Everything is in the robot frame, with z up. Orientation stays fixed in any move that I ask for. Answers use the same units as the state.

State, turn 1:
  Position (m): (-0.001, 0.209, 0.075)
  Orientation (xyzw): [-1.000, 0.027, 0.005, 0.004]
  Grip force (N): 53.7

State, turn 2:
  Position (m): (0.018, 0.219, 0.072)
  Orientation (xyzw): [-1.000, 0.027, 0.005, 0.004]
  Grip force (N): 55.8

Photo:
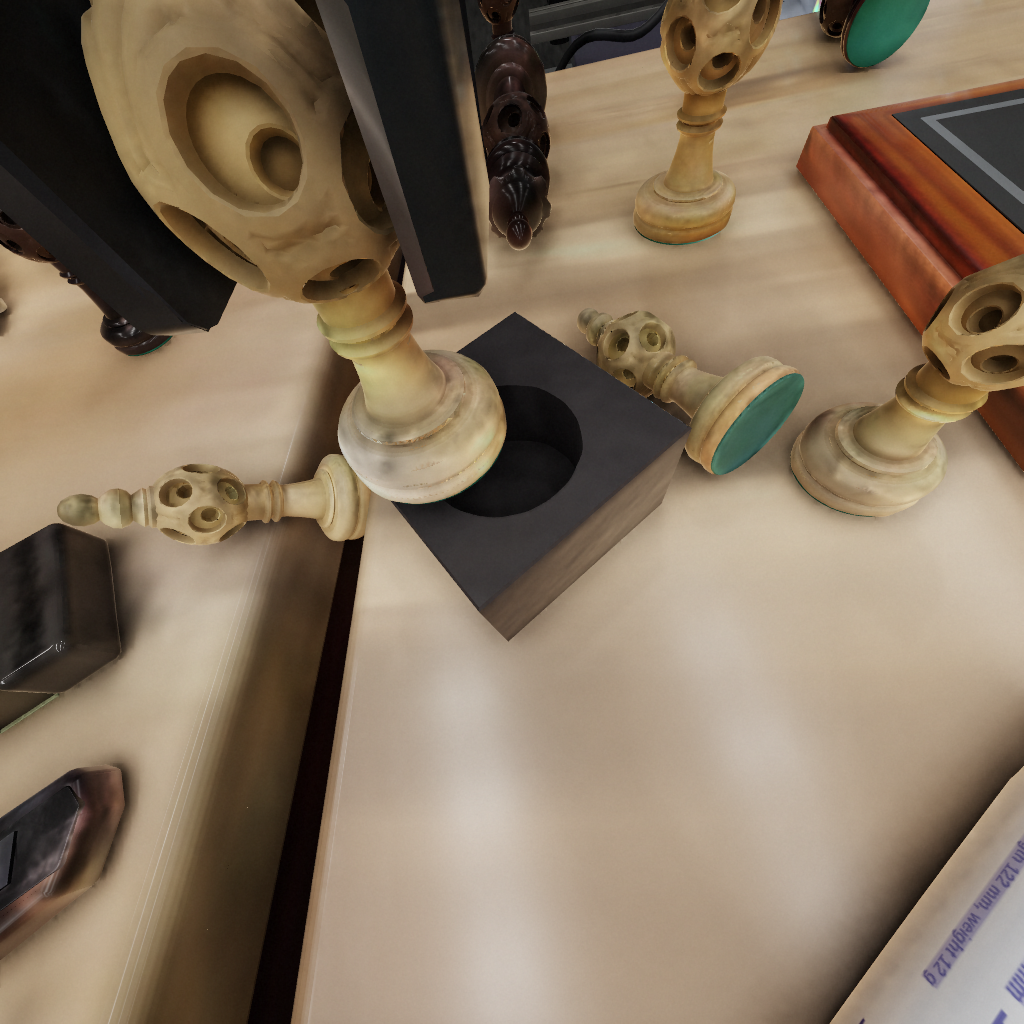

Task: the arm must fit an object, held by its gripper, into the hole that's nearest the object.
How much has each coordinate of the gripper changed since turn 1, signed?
(0.019, 0.010, -0.003)
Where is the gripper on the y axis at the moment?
0.219
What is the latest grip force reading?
55.8 N
